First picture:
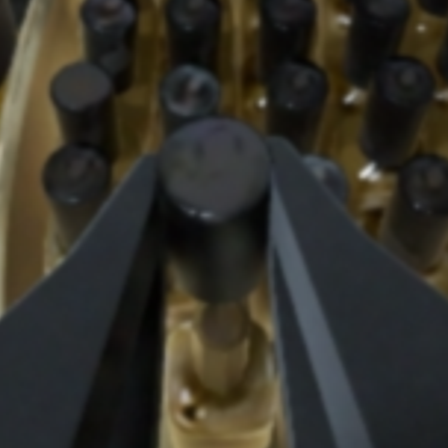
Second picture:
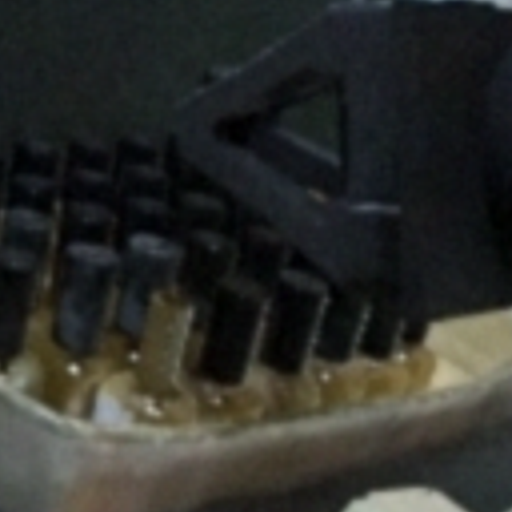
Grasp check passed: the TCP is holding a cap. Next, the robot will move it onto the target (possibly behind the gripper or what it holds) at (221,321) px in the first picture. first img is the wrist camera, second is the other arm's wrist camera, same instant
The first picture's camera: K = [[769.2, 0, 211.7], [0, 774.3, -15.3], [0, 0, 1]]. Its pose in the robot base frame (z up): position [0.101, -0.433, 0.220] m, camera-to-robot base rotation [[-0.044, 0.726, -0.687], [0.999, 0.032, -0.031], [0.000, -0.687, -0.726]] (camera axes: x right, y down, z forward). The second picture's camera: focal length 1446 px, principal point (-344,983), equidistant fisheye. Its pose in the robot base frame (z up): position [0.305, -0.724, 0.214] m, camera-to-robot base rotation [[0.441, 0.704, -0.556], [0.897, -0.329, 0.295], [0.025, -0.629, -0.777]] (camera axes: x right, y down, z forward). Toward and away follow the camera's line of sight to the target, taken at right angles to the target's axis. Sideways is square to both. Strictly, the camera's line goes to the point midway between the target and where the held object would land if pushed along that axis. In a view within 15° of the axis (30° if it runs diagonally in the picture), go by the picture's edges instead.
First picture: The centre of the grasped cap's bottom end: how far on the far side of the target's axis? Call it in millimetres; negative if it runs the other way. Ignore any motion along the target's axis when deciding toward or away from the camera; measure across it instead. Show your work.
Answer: The first picture: lower end at (219,256), target at (221,321)
The second picture: lower end at (212,177), target at (172,301)
Let g be the gap along the axis, d the offset away from the first picture's camera, and s the offset to the right in the first picture
s ≈ -0.5 mm
In the first picture it looks 9.3 mm out along the axis: 0.34 g + 0.94 d = 9.3
In the second picture it looks 35.5 mm out along the axis: 0.93 g + 0.24 d + 0.27 s = 35.5
Solving: g = 39.4 mm, d = -4.4 mm
=> -4.4
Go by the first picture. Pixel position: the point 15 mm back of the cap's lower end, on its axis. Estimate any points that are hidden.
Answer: (216,213)
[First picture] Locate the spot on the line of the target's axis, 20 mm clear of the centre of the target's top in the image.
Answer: (222,279)
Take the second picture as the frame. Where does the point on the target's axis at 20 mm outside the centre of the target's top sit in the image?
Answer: (187,236)
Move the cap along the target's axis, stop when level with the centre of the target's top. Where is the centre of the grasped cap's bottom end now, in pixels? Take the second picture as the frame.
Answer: (182,308)
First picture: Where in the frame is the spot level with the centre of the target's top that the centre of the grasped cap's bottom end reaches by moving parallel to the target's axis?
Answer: (218,344)
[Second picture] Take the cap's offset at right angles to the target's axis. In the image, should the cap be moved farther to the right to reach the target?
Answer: No
